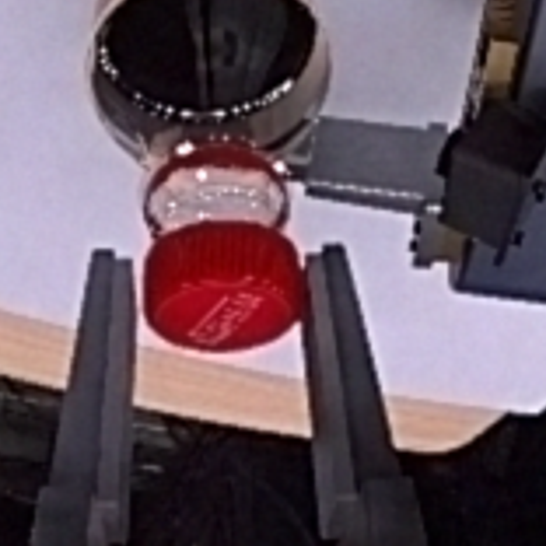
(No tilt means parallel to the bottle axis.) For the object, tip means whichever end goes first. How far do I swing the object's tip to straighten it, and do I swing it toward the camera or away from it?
6°, away from the camera

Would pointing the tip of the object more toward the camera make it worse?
Yes

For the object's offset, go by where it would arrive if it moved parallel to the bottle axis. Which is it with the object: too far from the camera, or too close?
Too close to the camera, 2 mm.

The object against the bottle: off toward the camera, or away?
toward the camera

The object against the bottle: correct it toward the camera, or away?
away
